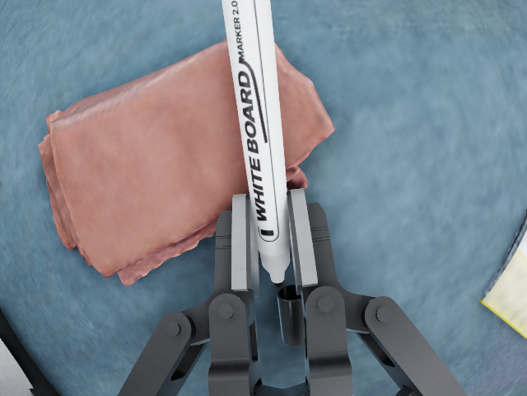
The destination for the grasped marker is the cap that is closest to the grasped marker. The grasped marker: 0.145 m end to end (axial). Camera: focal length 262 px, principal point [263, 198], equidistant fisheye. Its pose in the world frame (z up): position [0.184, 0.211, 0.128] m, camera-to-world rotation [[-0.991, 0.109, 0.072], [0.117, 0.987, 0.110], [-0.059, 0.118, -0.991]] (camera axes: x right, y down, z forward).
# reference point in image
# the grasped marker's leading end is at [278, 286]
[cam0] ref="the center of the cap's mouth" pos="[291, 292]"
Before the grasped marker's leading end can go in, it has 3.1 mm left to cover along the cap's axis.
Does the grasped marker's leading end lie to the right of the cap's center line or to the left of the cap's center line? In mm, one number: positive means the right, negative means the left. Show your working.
Leading end at [278, 286], cap at [291, 292]
Gap along the axis ≈ 3.1 mm
Pushed straight in, it lands at [279, 291]
Its miss has a component of 12.6 px to the left
Scale that way ≈ 2.03 px/mm
Offset = 12.6 / 2.03 = 6.2 mm
So: -6.2
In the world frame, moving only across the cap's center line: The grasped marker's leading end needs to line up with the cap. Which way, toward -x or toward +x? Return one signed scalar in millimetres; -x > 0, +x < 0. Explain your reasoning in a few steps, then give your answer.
Move to the right ≈ 6.2 mm, along [-1.00, 0.00, -0.03]
Move further from the camera ≈ -1.7 mm, along [0.03, -0.12, -0.99]
x: 6.2 × -1.0 + -1.7 × 0.03 = -6.3 mm
So: +6.3
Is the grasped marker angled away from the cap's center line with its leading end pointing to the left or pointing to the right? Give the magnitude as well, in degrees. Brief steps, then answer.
Leading end at [278, 286]
50 mm back along its center line: [268, 196]
If it were straight, that would be at [266, 186]
The difference has a component of 2.0 px to the right
At about 2.47 px/mm, that's 2.0 / 2.47 = 0.8 mm
Its back end leans asin(0.8 / 50) = 1° that way, so its leading end points to the left
So: 1 degree left
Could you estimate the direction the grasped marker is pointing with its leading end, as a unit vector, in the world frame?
[0.02, 0.93, -0.36]
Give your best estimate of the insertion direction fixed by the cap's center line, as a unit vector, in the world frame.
[0.00, 0.99, -0.12]
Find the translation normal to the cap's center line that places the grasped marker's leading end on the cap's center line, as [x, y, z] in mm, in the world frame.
[-6.3, 0.2, 1.5]
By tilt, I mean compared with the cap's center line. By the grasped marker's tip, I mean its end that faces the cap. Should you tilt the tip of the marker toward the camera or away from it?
toward
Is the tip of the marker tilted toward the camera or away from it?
away
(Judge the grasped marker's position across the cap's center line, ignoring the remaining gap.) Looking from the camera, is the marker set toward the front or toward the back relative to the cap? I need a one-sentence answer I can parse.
It is set toward the back.
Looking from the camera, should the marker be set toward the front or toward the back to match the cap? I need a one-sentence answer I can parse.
It should be set toward the front.
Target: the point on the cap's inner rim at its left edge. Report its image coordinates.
[278, 293]
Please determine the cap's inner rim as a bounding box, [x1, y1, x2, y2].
[278, 285, 305, 300]
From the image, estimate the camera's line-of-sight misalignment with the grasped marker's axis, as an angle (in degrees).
43
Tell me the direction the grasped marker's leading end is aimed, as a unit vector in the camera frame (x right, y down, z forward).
[0.11, 0.88, 0.46]
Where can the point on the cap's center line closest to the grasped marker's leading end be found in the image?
[291, 287]
